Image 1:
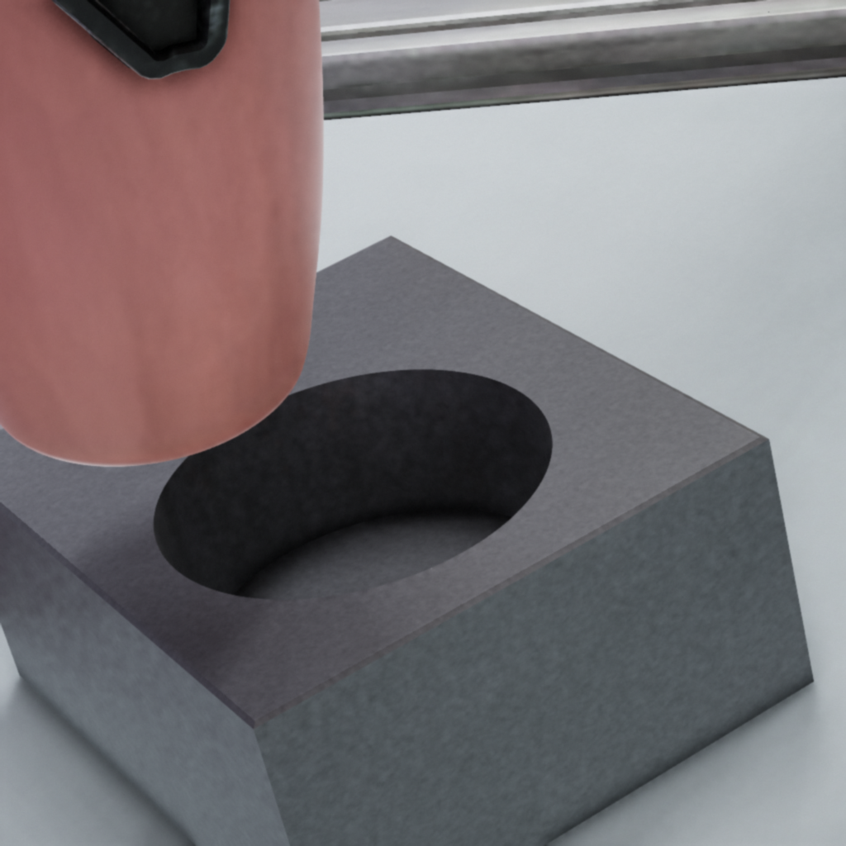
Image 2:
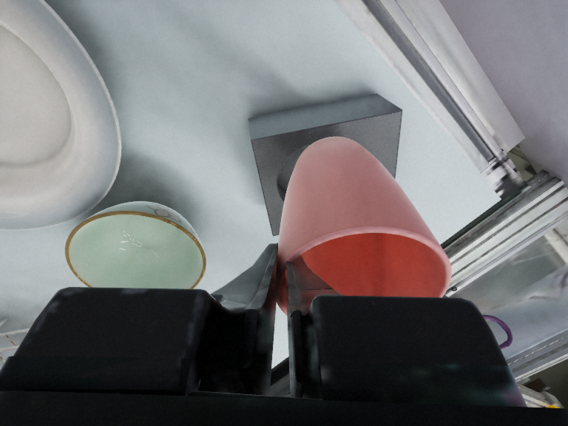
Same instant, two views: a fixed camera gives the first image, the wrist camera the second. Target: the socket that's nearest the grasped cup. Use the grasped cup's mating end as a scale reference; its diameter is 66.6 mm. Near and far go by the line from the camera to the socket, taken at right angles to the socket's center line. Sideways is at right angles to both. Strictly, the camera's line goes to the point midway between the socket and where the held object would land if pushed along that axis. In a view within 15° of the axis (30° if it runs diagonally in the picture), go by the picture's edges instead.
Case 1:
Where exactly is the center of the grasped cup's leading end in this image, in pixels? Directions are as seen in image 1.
(148, 372)
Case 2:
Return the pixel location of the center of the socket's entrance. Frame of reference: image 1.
(351, 478)
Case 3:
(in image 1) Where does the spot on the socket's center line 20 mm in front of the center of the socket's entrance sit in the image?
(325, 381)
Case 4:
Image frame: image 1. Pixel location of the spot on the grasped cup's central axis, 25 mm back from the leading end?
(123, 248)
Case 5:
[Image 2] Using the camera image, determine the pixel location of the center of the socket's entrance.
(316, 180)
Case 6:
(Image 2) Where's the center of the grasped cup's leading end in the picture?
(331, 169)
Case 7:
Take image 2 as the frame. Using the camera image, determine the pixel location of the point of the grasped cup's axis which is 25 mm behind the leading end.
(336, 189)
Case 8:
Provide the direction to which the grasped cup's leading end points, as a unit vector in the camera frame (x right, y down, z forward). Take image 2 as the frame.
[0.01, -0.64, 0.77]
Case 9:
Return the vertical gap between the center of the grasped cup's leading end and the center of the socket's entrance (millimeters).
34
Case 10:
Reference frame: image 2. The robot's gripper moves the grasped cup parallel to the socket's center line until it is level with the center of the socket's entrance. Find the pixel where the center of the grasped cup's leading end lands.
(320, 150)
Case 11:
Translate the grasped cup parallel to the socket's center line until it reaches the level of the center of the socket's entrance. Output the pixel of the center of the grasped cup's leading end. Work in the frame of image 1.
(200, 538)
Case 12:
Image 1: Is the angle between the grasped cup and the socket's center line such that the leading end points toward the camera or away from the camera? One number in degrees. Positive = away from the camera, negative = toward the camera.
+8
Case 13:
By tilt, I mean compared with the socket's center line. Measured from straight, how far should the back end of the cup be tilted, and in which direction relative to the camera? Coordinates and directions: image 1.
8°, away from the camera
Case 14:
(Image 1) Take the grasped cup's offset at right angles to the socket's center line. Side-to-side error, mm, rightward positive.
-28 mm
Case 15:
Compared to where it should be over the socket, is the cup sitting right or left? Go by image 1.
left
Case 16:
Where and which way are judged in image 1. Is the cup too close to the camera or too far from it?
Too close
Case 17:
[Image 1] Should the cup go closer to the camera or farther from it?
Farther
